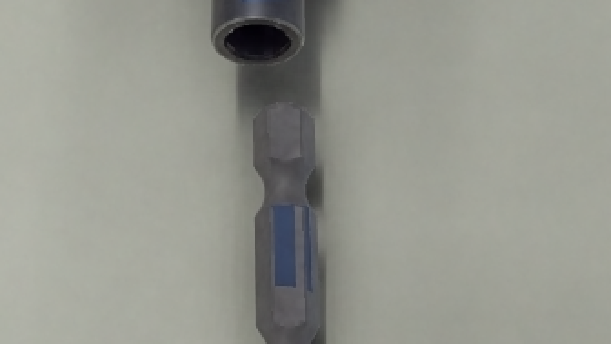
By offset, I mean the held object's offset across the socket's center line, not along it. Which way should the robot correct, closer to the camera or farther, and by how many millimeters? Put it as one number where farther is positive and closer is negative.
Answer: -7.0 mm
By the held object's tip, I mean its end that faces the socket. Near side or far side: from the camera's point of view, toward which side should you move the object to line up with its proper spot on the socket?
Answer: Near side
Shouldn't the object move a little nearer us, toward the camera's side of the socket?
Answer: Yes
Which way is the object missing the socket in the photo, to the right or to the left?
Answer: It's missing it to the right.
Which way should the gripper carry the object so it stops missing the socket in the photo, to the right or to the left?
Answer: It should carry it to the left.
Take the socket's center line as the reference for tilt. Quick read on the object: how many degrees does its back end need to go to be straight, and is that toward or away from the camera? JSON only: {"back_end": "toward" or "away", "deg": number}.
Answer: {"back_end": "toward", "deg": 4.4}
